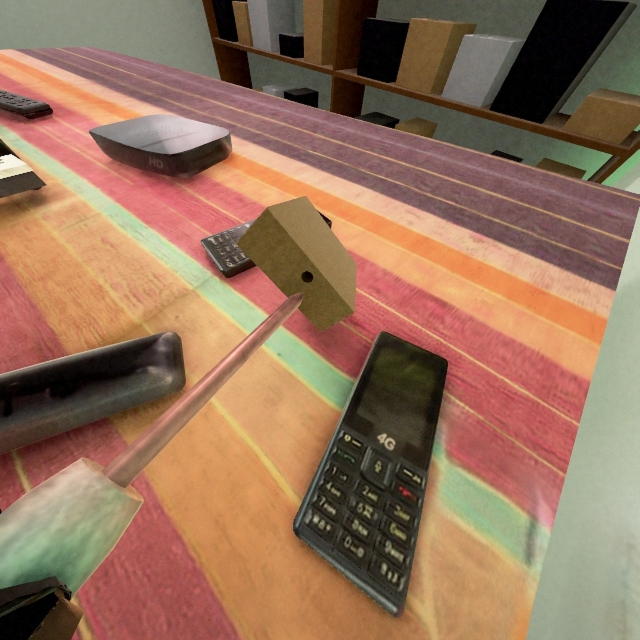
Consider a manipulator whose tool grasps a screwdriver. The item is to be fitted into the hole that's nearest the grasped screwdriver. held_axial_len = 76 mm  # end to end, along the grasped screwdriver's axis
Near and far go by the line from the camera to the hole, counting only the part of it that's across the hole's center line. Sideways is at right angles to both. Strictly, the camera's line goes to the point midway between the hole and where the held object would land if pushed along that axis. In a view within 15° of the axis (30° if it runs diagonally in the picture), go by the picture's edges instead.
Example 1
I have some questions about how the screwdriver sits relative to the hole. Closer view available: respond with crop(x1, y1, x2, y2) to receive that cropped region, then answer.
crop(220, 230, 360, 370)
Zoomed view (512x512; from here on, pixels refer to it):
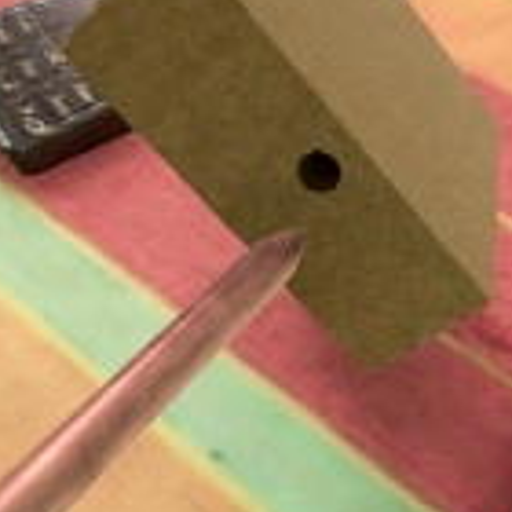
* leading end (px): (295, 238)
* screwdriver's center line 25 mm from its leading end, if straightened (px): (195, 435)
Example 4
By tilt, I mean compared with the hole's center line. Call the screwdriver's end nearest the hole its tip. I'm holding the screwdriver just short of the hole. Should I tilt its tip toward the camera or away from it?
Away from the camera.
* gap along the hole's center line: 20.5 mm
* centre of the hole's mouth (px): (319, 172)
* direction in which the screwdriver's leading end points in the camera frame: [0.43, -0.57, 0.70]
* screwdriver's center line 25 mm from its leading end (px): (97, 433)
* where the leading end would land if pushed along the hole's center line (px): (340, 151)
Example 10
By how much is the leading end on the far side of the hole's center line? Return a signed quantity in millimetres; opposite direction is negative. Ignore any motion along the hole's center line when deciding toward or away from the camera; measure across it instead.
-3.4
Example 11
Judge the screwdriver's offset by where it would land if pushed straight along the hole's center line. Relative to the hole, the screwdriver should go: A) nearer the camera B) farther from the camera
B
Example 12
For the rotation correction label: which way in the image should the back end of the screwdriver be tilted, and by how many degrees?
Right, 12°
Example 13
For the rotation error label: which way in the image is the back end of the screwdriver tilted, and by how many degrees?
Left, 12°
